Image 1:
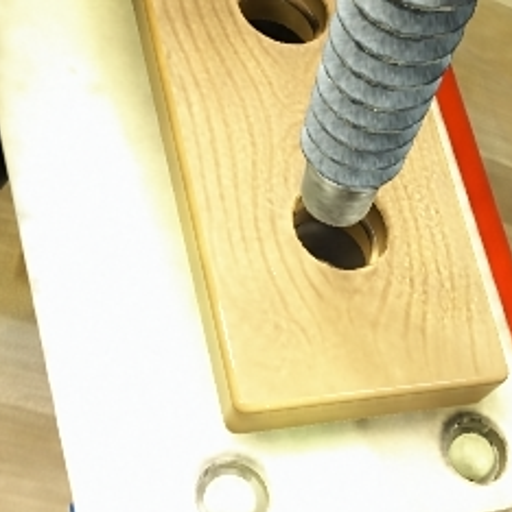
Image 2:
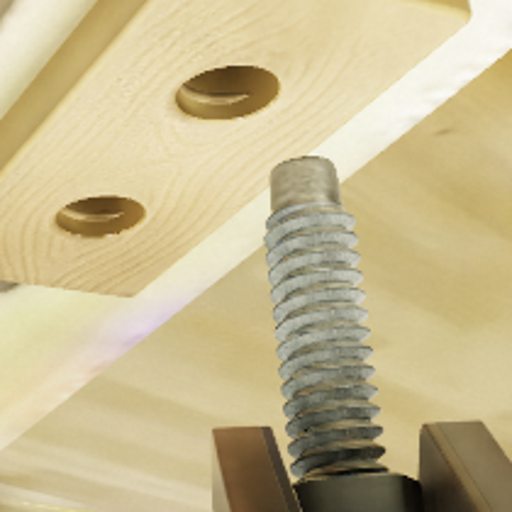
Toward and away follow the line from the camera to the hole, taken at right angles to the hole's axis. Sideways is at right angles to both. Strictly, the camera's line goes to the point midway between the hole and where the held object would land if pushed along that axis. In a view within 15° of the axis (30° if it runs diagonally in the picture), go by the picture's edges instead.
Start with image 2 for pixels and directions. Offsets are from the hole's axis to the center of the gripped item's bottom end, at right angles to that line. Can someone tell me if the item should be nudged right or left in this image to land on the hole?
It should be nudged left.
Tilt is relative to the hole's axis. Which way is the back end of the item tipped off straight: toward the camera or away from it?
The back end is tipped away from the camera.
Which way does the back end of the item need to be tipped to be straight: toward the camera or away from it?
The back end needs to be tipped toward the camera.
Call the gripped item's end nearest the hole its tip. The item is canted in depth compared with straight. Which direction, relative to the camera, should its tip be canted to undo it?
Away from the camera
